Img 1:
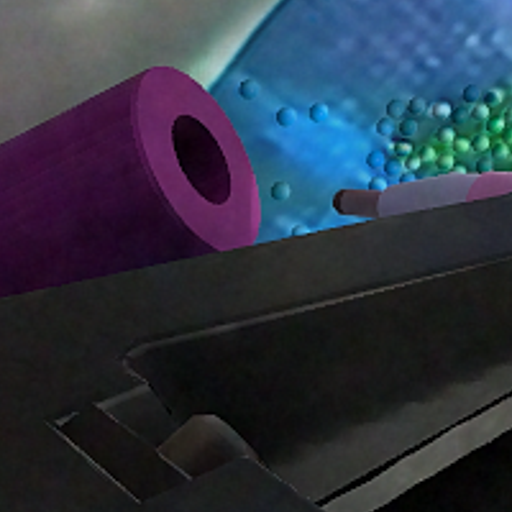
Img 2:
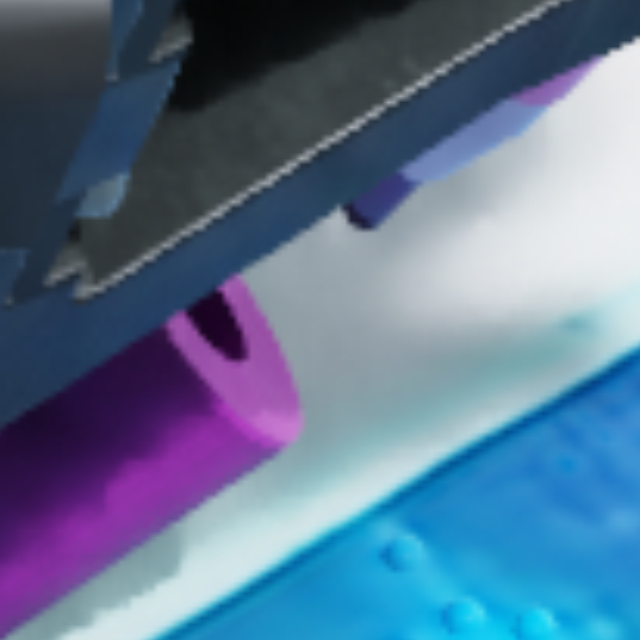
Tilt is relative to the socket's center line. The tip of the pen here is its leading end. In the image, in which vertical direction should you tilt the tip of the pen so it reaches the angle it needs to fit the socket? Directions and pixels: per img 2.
Up
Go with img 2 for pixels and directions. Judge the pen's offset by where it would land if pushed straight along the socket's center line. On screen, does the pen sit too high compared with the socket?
No
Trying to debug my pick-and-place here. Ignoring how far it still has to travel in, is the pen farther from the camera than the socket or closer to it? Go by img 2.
Closer
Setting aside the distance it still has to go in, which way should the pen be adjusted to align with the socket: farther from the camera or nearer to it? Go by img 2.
Farther
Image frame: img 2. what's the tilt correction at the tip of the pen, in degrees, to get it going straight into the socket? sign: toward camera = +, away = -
+29°
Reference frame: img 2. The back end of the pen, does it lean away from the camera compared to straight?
No
